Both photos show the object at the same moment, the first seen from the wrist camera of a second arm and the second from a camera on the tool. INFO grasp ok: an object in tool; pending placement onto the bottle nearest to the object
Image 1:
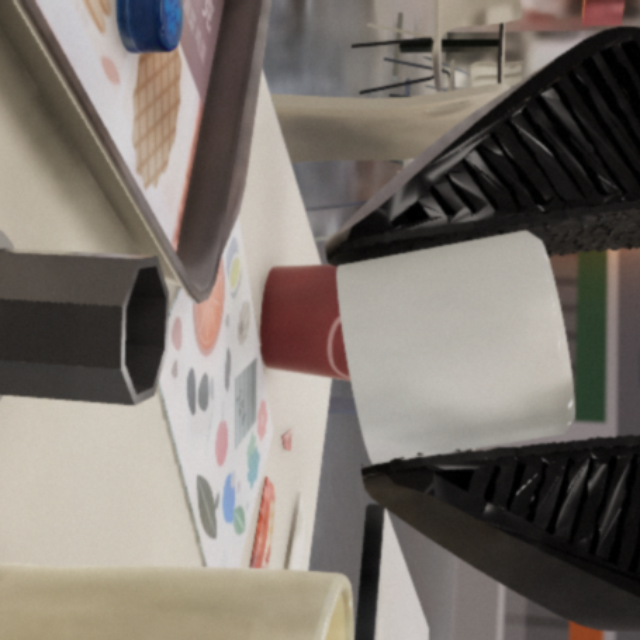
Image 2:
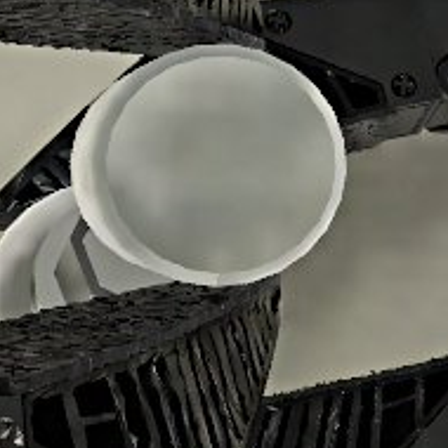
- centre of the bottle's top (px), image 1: (146,329)
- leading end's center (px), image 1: (356,364)
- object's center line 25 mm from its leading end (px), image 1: (544,331)
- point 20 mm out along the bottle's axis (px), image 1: (286,338)
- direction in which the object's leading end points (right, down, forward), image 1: [-0.97, 0.18, 0.15]
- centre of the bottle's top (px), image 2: (155,241)
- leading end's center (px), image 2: (189,166)
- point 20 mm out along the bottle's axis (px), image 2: (178,208)
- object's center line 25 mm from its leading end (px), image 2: (222,164)
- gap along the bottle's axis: 30.0 mm
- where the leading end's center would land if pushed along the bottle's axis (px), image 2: (154,220)
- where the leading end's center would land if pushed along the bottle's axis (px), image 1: (144,350)
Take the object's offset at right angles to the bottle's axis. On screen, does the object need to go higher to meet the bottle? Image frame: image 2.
No
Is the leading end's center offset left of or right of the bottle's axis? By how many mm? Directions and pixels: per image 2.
left, 0.5 mm
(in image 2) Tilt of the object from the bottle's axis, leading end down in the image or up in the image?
up
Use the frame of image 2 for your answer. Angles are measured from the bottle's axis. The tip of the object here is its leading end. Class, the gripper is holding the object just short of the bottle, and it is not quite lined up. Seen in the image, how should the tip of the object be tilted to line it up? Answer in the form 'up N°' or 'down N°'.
down 14°
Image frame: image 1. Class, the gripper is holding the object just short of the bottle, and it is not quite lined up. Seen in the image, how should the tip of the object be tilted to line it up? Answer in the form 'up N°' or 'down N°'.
up 14°
